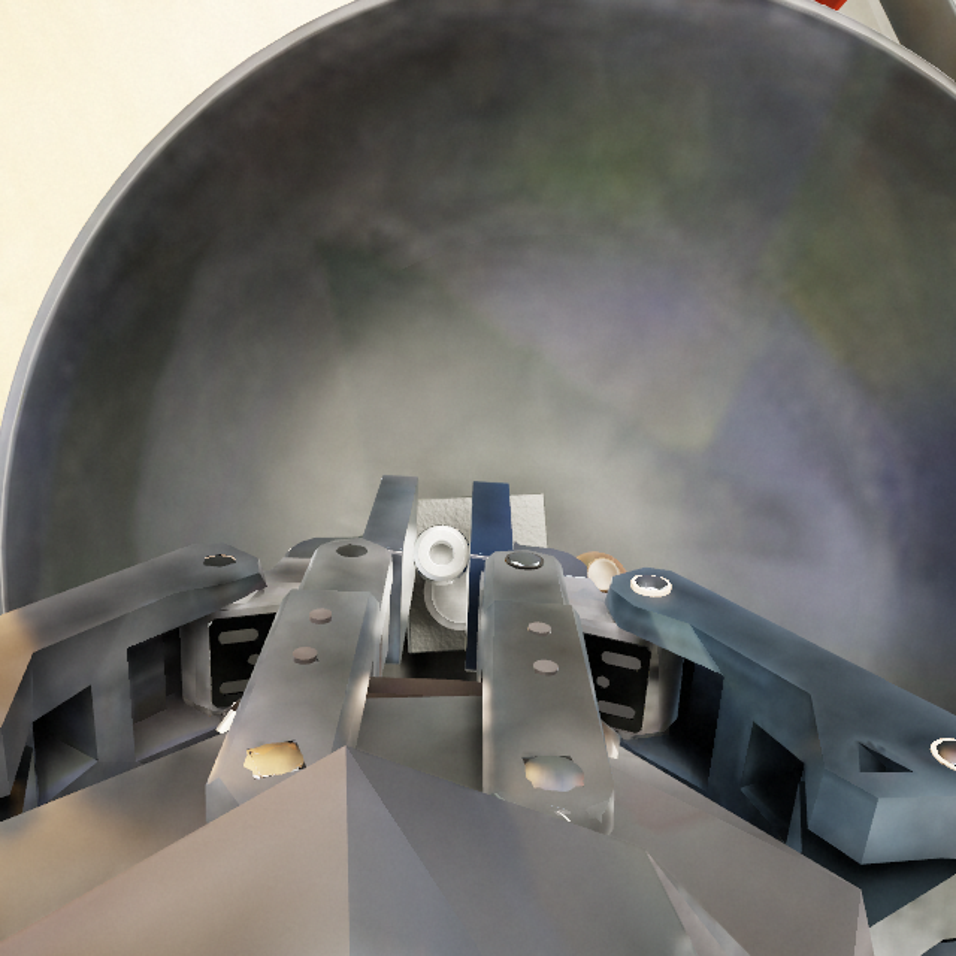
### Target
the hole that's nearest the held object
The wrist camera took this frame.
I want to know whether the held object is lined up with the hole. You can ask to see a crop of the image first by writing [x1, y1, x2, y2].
[340, 470, 570, 700]
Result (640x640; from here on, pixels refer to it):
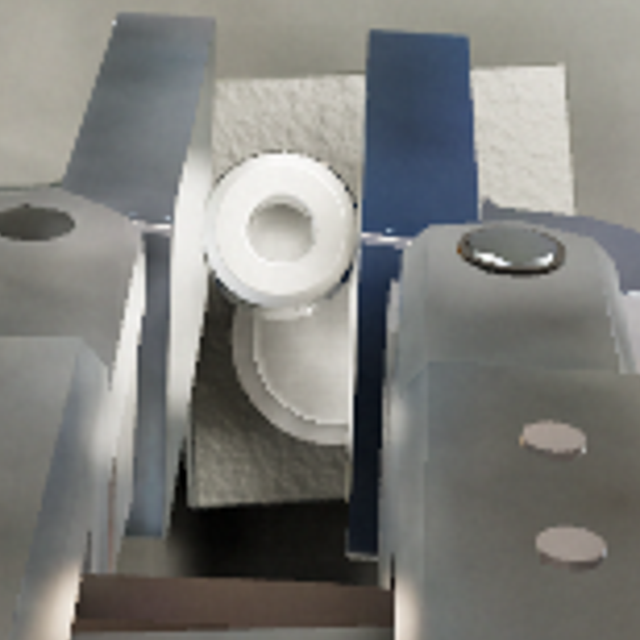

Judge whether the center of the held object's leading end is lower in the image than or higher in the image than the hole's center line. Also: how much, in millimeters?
6 mm higher

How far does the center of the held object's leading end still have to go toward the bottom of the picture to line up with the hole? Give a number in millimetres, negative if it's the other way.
6
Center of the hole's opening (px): (335, 339)
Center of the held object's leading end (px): (280, 242)
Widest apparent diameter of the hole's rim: 170 px
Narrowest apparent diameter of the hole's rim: 166 px
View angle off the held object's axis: 5°
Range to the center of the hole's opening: 20.1 cm
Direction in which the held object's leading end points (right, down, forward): [-0.04, 0.17, 0.99]
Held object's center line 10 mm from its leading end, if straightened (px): (290, 230)
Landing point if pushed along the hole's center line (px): (272, 251)
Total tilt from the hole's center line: 4°
